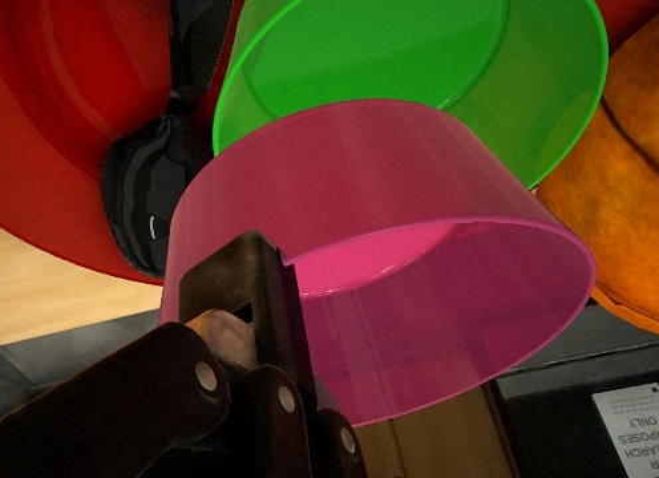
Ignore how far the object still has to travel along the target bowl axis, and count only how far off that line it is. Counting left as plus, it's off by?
30.6 mm

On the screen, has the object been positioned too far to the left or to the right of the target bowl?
It has been positioned too far to the left.

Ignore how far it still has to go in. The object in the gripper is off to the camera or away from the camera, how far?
Away from the camera, 6.1 mm.

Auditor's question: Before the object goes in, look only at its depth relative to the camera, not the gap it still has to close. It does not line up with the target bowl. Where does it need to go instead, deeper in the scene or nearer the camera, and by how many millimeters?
Nearer the camera, 6.1 mm

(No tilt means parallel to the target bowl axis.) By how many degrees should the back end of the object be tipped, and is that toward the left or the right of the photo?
3°, toward the left.

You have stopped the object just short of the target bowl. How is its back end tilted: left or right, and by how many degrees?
Right, 3°

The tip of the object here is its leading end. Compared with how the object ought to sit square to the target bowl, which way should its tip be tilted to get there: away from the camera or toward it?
Away from the camera

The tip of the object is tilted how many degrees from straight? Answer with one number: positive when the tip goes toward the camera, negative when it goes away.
+5°

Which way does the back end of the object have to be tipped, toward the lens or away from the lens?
Toward the lens
